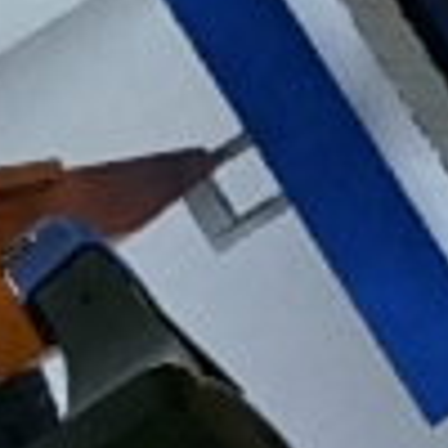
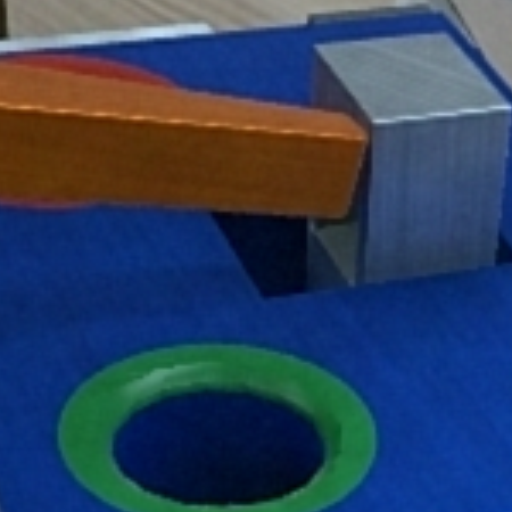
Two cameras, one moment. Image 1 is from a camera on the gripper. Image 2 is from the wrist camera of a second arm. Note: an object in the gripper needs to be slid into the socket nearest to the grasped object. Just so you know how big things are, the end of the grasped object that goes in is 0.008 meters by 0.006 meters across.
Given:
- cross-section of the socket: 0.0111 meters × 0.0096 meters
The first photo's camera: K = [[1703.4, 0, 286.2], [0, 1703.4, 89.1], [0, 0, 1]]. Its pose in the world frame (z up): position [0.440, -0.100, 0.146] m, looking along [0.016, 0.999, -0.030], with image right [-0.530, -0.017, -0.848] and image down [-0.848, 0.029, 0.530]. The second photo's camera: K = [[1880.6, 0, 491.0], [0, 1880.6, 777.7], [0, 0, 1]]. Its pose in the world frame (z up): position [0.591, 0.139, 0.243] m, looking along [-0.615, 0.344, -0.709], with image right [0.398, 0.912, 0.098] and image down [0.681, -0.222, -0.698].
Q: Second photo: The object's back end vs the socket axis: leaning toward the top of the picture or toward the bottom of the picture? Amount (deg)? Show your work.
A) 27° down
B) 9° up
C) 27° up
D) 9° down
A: Leading end at (350, 167)
30 mm back along its center line: (38, 142)
If it were straight, that would be at (24, 205)
The difference has a component of 60.1 px toward the top of the picture
At about 12.5 px/mm, that's 60.1 / 12.5 = 4.8 mm
Its back end leans asin(4.8 / 30) = 9° that way, so its leading end points toward the bottom of the picture
Answer: B
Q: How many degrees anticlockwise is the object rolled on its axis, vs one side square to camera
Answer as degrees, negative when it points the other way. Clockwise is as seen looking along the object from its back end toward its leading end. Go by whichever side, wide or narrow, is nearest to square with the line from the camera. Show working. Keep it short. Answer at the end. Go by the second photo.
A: Across its leading end, its midline runs from (339, 207) to (361, 125)
Square to the camera, that would run from (347, 212) to (352, 121)
So it's rolled about 24° clockwise
Answer: -24
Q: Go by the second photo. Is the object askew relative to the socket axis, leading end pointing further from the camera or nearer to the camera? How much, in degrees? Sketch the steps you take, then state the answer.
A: If it were straight, the object would be seen about 71° from end-on
It's seen about 59° from end-on
Its back end leans 71 - 59 = 12° nearer to the camera, so its leading end points further from the camera
Answer: Further, 12°
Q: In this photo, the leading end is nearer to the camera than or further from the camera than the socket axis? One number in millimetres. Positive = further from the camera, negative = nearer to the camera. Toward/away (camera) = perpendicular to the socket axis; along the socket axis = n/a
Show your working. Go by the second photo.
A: Leading end at (350, 167), socket at (339, 200)
Gap along the axis ≈ 1.8 mm
Pushed straight in, it lands at (367, 165)
Its miss has a component of 33.1 px nearer to the camera
Scale that way ≈ 3.48 px/mm
Offset = 33.1 / 3.48 = 9.5 mm
Answer: -9.5
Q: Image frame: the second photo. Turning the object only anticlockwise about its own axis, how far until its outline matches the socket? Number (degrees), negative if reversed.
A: -1
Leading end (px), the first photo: (194, 169)
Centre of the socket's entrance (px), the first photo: (249, 180)
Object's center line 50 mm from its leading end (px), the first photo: (95, 190)
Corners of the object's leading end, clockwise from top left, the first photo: (168, 169), (204, 144), (220, 169), (183, 194)
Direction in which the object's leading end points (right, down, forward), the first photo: [0.24, -0.02, 0.97]
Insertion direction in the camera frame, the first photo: [-0.02, 0.03, 1.00]
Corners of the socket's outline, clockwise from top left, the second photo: (323, 121), (359, 171), (354, 278), (320, 228)
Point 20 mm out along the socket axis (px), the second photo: (138, 225)
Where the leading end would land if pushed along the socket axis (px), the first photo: (194, 169)
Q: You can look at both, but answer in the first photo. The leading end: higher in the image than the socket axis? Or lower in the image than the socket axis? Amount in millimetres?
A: Higher, 1.9 mm
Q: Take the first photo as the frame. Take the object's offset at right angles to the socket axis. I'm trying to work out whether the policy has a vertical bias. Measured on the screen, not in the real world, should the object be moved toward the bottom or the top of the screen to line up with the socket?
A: Bottom
